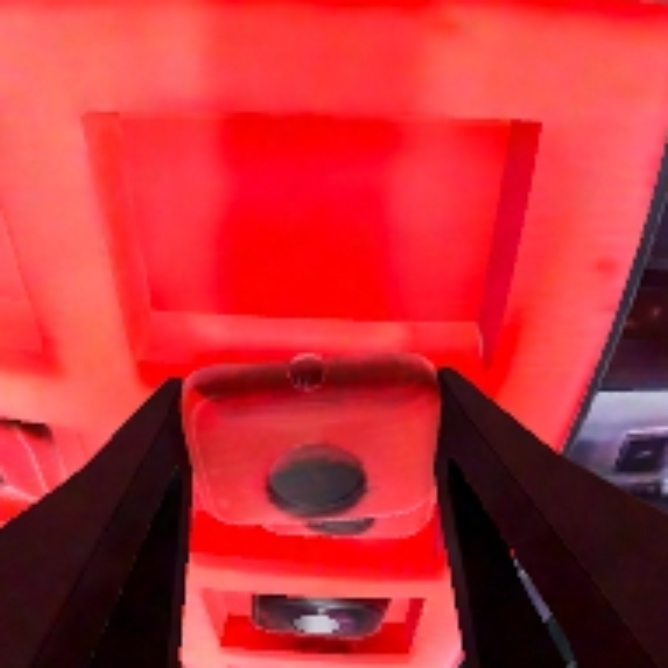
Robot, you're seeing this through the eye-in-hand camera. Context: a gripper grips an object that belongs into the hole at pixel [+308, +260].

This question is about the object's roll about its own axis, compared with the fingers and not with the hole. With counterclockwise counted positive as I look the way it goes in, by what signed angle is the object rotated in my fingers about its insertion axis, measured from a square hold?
3°
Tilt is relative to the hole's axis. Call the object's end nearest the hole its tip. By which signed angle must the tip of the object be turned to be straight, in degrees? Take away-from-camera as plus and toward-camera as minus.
-6°
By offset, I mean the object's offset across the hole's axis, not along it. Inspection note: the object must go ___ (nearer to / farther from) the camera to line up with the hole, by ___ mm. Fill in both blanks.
Nearer to, 32.1 mm
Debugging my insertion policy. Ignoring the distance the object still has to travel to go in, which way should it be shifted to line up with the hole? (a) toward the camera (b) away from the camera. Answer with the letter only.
a
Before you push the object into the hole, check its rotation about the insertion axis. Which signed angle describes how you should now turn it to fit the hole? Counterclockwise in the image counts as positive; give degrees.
-4°
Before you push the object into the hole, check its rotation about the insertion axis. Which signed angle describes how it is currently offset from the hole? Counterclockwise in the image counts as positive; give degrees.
+4°
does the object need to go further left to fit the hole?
yes
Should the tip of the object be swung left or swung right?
It should be swung right.
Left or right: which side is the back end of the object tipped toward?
Right
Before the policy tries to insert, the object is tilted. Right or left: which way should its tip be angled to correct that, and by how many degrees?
Right, 5 degrees
